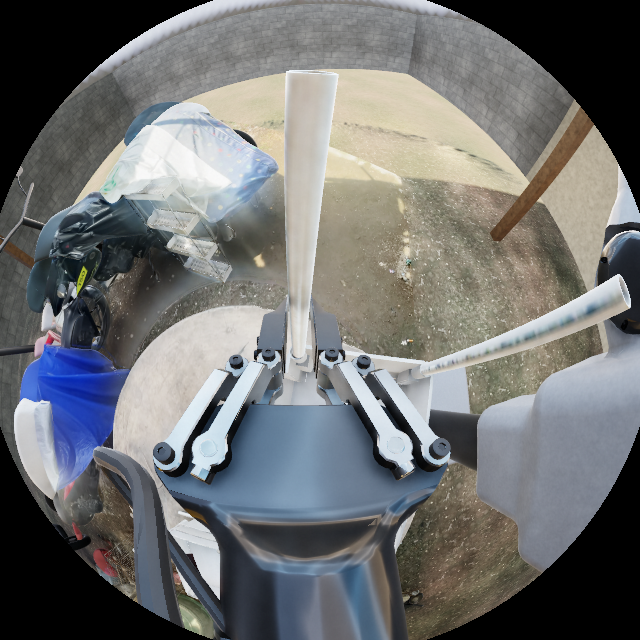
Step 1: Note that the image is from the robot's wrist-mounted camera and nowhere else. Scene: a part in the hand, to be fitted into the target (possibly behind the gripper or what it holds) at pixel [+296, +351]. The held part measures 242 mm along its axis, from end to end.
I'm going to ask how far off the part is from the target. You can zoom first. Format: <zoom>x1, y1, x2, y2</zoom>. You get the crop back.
<zoom>260, 290, 360, 390</zoom>
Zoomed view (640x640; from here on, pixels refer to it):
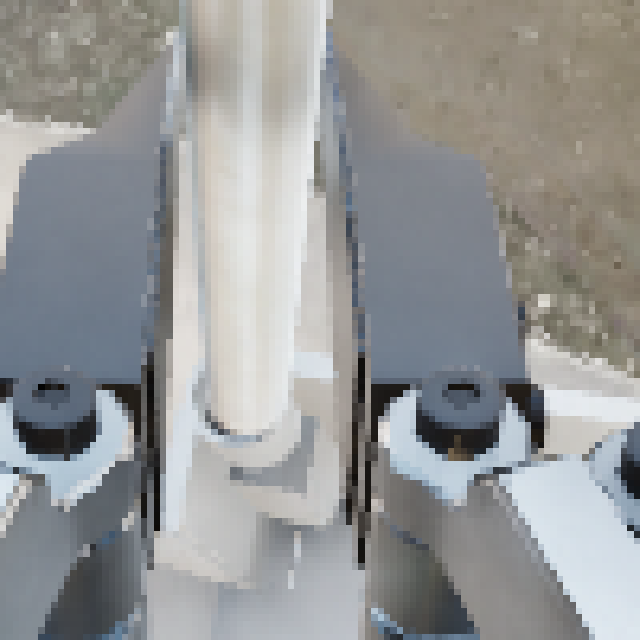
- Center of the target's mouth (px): (234, 396)
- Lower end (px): (246, 395)
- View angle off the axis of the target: 12°
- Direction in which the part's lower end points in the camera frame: [-0.09, 0.42, 0.90]
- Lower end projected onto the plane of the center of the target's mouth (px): (249, 399)
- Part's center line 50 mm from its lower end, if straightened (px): (203, 336)
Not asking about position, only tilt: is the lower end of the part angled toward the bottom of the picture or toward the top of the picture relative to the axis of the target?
Down
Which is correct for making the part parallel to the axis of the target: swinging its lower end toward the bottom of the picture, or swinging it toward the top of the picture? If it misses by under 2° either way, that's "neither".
Up
